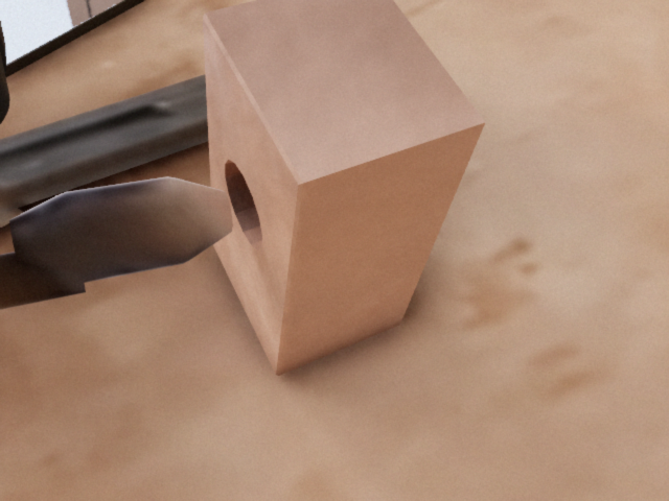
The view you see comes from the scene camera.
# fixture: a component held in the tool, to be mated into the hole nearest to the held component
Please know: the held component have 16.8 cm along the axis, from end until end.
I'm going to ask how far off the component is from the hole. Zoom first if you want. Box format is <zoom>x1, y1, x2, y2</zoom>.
<zoom>0, 0, 380, 380</zoom>
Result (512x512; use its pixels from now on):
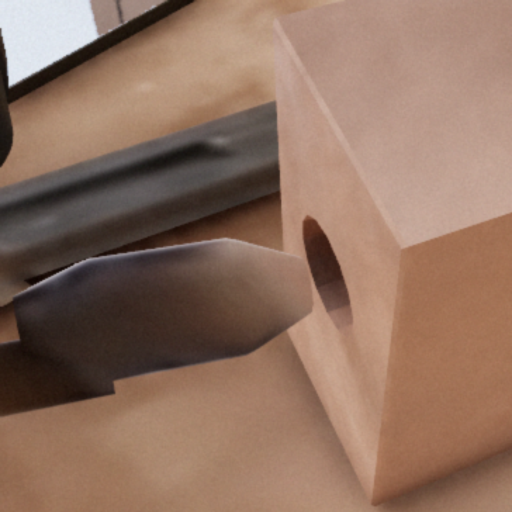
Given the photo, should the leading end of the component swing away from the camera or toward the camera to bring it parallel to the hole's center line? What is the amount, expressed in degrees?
Toward, 1 degree
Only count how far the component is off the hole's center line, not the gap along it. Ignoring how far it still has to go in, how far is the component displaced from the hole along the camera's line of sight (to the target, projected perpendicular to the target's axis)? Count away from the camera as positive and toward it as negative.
+2 mm
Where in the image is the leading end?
(305, 285)
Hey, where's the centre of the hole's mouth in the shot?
(327, 276)
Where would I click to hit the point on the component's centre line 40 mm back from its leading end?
(30, 335)
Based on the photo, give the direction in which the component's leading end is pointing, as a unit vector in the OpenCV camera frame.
[0.92, -0.20, 0.35]
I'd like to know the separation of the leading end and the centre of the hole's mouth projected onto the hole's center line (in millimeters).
3 mm
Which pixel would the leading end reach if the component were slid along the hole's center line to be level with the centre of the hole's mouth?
(325, 278)
